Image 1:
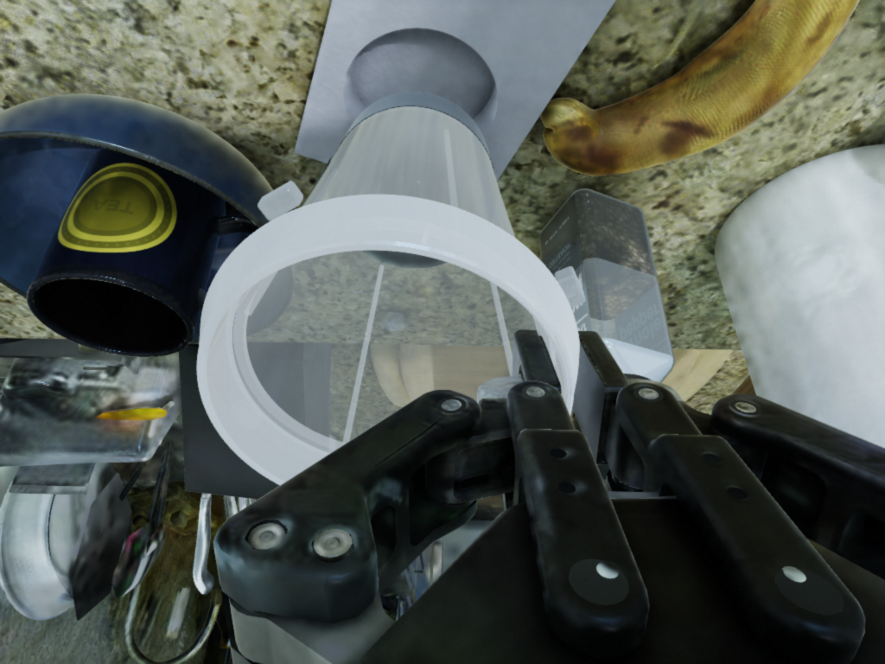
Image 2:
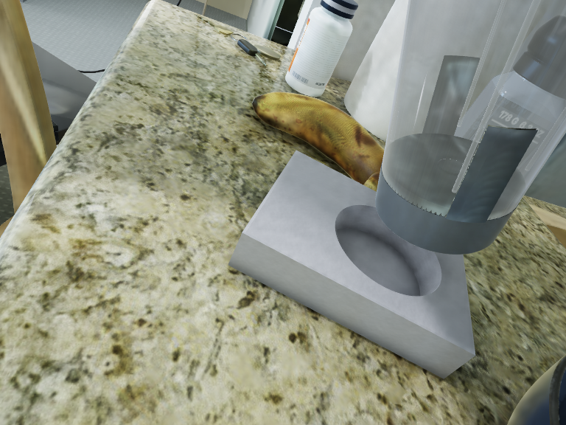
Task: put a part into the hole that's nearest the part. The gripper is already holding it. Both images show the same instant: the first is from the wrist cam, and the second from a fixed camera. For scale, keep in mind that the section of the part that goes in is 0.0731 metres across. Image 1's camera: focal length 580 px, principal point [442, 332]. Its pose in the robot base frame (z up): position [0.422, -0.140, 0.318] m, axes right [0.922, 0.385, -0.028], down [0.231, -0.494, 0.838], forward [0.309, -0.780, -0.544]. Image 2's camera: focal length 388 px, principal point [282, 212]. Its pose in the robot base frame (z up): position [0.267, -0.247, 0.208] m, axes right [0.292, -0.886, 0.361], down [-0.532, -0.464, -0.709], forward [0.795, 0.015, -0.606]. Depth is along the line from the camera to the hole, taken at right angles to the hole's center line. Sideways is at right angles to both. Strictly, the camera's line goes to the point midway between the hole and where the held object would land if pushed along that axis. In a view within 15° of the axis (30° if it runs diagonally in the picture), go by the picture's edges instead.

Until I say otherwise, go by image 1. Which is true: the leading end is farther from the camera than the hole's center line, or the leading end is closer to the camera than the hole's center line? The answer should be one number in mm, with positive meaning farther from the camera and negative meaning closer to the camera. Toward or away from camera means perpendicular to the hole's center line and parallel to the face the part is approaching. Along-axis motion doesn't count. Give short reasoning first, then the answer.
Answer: Image 1: leading end at [415, 167], hole at [420, 103]
Image 2: leading end at [434, 212], hole at [388, 246]
Let g be the gap along the axis, d the offset away from image 1's camera, and s the offset to the right in image 1
s ≈ 0.1 mm
In image 1 it looks 28.7 mm out along the axis: 0.58 g + 0.81 d = 28.7
In image 2 it looks 32.5 mm out along the axis: 0.84 g + 0.31 d + 0.45 s = 32.5
Solving: g = 34.7 mm, d = 10.6 mm
Answer: +10.6
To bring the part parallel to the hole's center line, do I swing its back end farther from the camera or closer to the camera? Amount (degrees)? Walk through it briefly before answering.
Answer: Leading end at [415, 167]
50 mm back along its center line: [410, 215]
If it were straight, that would be at [409, 246]
The difference has a component of 26.4 px closer to the camera
At about 1.63 px/mm, that's 26.4 / 1.63 = 16.2 mm
Its back end leans asin(16.2 / 50) = 19° that way, so its leading end points farther from the camera
Answer: 19° farther
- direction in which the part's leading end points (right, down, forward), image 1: [0.01, -0.62, 0.79]
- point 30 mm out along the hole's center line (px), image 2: [415, 213]
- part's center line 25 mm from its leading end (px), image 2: [447, 178]
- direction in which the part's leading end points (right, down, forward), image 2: [-0.04, 0.75, 0.66]
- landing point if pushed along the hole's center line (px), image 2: [402, 250]
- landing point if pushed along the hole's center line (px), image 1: [419, 120]
